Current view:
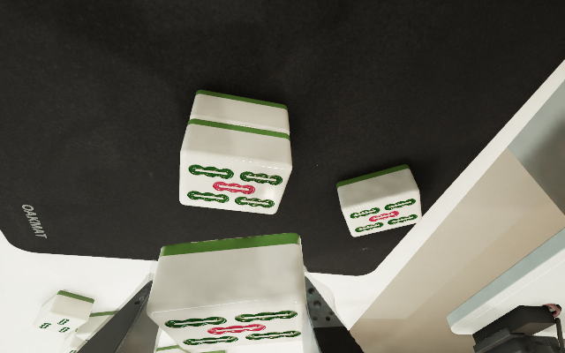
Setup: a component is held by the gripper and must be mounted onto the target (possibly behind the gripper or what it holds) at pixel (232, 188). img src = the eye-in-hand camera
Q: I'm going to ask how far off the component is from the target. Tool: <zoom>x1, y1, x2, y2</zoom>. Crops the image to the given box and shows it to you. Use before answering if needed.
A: <zoom>60, 33, 380, 353</zoom>
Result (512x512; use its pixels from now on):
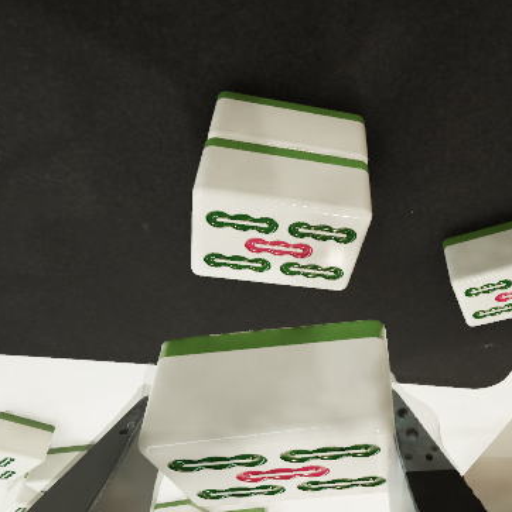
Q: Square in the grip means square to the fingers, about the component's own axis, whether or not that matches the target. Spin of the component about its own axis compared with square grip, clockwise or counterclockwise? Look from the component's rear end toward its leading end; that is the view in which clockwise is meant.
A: Counterclockwise
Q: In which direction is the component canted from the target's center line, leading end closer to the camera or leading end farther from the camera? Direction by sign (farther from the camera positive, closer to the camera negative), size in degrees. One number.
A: 1
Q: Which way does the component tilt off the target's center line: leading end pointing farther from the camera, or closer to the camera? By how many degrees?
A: Farther, 1°
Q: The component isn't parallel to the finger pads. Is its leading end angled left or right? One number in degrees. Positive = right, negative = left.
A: 0
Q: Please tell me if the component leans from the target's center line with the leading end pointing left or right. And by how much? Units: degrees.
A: 0°
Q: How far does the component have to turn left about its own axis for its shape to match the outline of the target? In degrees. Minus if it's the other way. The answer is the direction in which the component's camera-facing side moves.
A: -21
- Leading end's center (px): x=287, y=369
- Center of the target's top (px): x=276, y=248
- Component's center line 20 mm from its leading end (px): x=282, y=464
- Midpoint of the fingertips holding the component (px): x=279, y=413
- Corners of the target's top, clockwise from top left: x=193, y=189, x=374, y=217, x=343, y=294, x=188, y=276
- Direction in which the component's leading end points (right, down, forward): [-0.04, -0.72, 0.70]
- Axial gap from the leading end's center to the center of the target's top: 35 mm
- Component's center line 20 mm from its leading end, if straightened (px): x=282, y=465
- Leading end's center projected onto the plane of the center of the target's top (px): x=293, y=248
